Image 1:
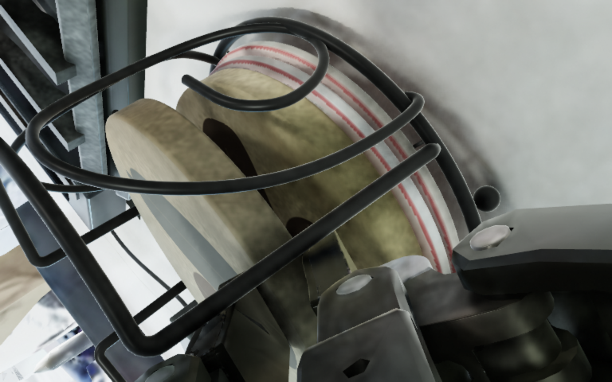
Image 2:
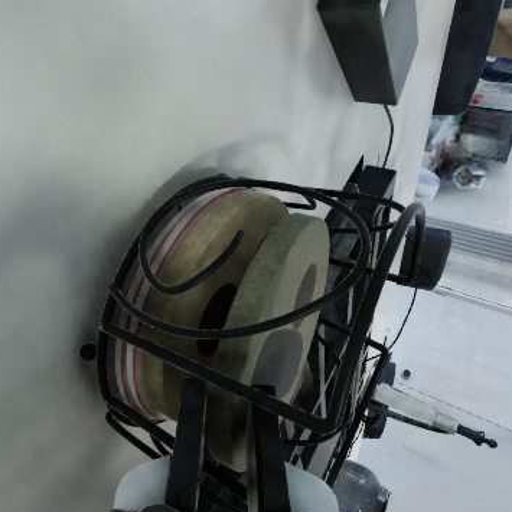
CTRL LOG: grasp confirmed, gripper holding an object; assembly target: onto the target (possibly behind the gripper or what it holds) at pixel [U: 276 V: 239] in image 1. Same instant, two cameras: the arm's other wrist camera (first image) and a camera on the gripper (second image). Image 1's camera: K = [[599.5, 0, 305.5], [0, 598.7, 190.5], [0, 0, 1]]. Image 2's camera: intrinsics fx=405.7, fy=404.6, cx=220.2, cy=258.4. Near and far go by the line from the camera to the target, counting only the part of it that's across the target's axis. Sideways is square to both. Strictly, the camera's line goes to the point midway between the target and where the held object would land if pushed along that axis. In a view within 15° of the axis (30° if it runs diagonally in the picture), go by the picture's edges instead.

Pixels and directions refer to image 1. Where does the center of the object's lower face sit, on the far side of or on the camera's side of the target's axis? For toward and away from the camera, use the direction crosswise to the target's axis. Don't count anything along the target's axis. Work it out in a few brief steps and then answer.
Image 1: leading end at (238, 257), target at (276, 239)
Image 2: leading end at (267, 334), target at (242, 312)
Let g be the gap along the axis, d the offset away from image 1's camera, and s the offset downward in image 1
s ≈ -2.3 mm
In image 1 it looks 11.5 mm out along the axis: 0.93 g + 0.38 d = 11.5
In image 2 it looks 4.2 mm across the axis (down is positive): -0.83 d - 0.55 s = 4.2
Solving: g = 13.8 mm, d = -3.5 mm
=> camera's side
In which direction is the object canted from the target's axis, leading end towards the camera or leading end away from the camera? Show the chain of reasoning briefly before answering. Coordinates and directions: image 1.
If it were straight, the object would be seen about 72° from end-on
It's seen about 77° from end-on
Its back end leans 77 - 72 = 5° away from the camera, so its leading end points towards the camera
=> towards
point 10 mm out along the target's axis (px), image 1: (250, 258)
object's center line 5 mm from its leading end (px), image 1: (223, 268)
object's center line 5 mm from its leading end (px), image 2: (279, 338)
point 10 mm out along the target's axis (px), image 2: (263, 321)
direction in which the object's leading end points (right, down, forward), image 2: [-0.88, -0.25, 0.41]
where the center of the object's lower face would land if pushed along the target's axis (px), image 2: (238, 321)
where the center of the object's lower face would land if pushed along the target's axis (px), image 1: (275, 229)
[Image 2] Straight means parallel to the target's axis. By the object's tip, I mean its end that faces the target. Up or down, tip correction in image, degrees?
Up 4°
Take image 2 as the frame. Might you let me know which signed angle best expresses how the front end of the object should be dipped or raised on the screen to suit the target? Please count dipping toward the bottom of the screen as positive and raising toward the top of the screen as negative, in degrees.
-4°
